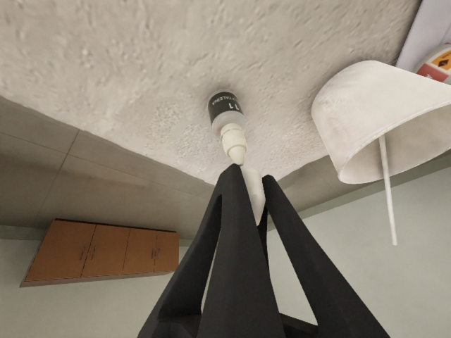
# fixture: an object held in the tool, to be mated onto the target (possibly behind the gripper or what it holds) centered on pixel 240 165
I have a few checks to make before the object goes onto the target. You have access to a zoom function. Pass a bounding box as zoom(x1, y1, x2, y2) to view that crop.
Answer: zoom(190, 120, 290, 220)
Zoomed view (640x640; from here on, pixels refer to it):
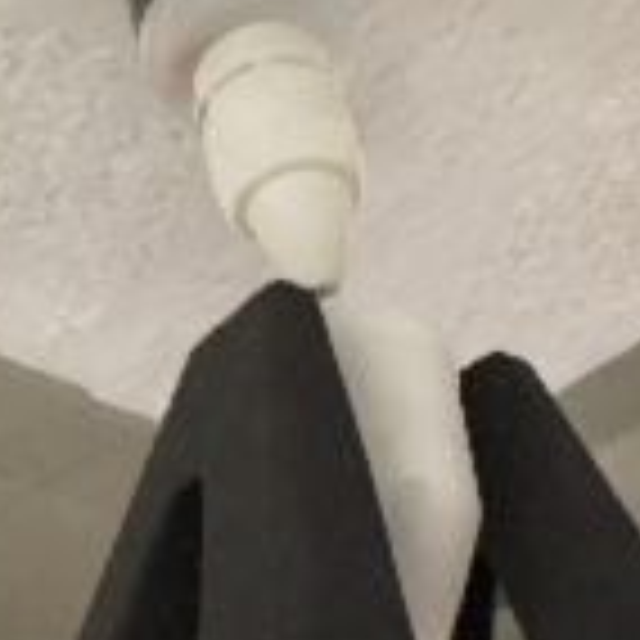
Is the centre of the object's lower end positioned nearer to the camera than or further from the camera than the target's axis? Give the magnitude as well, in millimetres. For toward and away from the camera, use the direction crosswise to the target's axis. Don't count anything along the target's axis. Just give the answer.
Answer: 5 mm further
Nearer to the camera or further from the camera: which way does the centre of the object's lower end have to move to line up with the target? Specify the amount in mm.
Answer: 5 mm nearer
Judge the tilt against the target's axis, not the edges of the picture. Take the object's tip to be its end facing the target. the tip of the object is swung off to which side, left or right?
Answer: right
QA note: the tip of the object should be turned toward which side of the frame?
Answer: Left
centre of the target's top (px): (322, 291)
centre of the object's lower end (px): (337, 366)
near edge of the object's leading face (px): (320, 302)
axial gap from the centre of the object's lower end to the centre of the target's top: 4 mm
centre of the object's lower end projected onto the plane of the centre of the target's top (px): (327, 327)
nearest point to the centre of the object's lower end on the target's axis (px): (333, 331)
